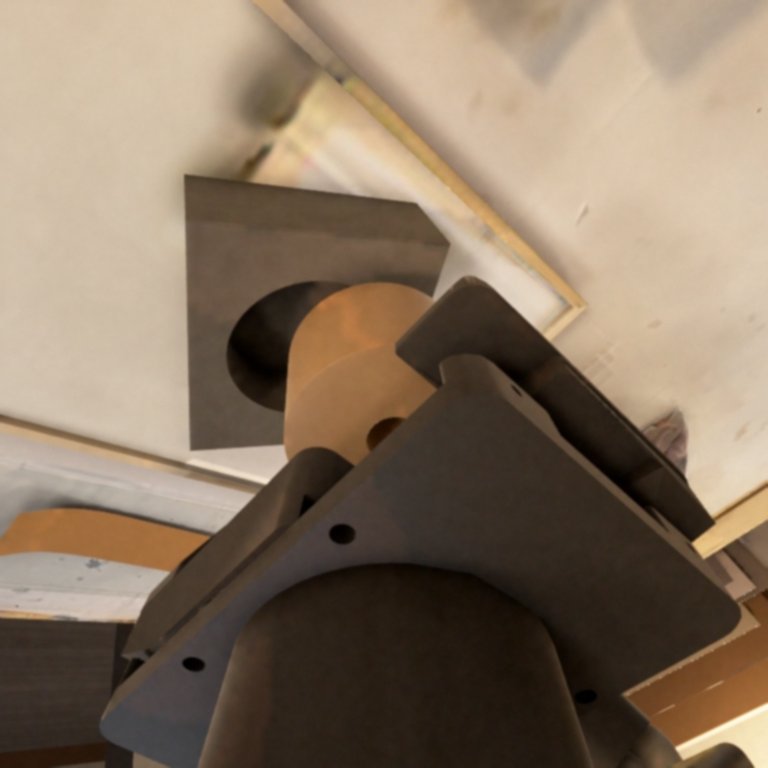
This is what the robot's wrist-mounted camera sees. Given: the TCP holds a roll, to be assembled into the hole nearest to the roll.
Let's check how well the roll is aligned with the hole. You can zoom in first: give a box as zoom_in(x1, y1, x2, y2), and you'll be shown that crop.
zoom_in(140, 70, 550, 480)
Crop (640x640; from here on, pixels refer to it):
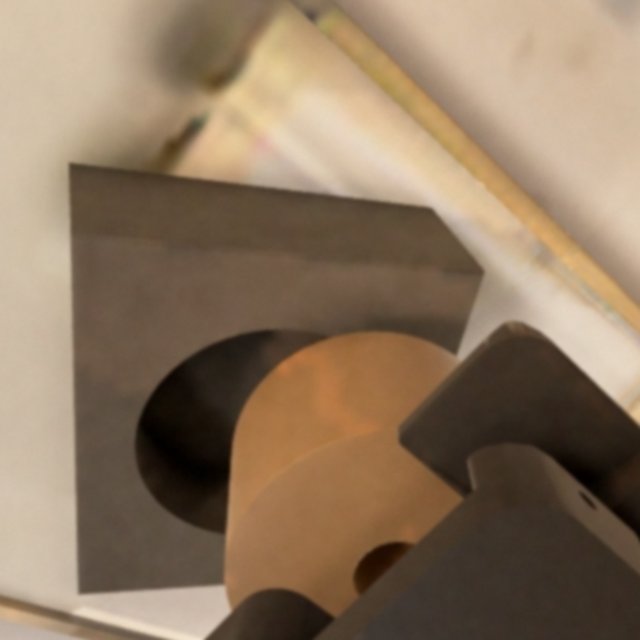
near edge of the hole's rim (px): (224, 338)

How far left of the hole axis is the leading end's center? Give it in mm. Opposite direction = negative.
-23
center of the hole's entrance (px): (269, 443)
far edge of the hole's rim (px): (305, 525)
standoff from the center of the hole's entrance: 18 mm
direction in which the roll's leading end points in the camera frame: [-0.13, -0.54, 0.83]
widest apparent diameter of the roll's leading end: 269 px
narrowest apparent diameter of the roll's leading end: 230 px

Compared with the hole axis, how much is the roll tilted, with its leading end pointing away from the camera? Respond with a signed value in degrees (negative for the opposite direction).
12
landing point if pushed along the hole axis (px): (350, 416)
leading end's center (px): (368, 457)
